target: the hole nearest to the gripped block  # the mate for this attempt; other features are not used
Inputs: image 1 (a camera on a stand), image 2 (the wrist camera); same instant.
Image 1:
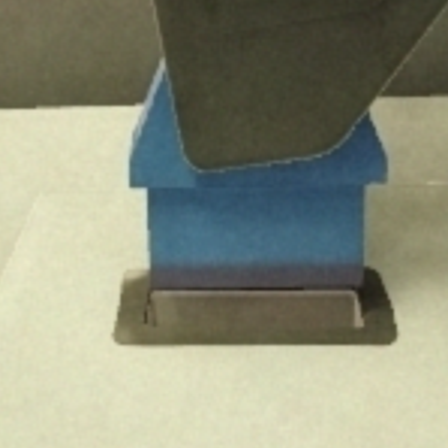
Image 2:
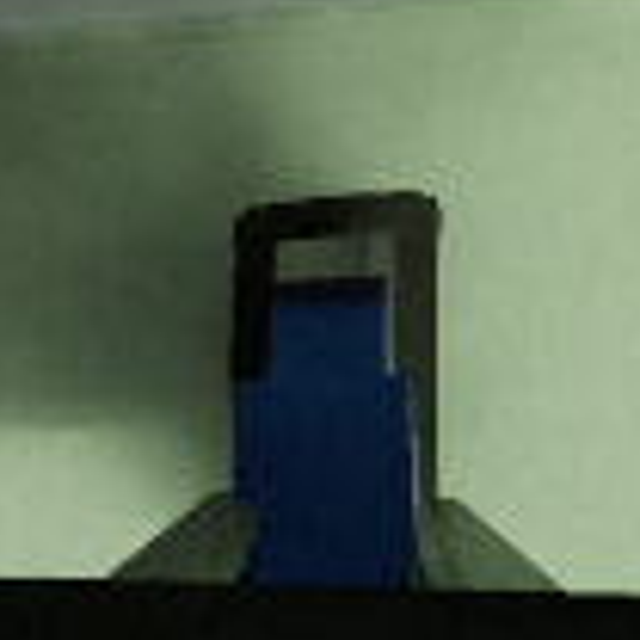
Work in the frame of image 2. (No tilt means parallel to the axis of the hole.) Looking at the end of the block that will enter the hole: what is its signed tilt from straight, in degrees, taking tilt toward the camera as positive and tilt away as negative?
-3°
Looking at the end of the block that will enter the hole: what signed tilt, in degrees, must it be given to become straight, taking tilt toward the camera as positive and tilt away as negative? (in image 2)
3°
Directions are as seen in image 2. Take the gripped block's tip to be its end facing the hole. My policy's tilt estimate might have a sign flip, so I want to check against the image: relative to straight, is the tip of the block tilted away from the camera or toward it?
The tip is tilted away from the camera.
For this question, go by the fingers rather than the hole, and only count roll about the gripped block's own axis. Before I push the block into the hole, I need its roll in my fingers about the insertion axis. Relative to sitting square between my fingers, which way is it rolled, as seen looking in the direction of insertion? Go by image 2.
Counterclockwise
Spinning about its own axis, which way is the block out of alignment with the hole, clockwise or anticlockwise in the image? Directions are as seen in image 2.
It's out anticlockwise.
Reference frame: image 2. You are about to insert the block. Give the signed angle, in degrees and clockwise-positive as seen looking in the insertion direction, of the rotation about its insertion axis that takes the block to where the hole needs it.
+4°
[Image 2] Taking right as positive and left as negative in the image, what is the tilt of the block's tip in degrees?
9°
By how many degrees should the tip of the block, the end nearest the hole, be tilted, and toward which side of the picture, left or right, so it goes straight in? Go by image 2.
9° to the left
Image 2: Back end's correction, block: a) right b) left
a
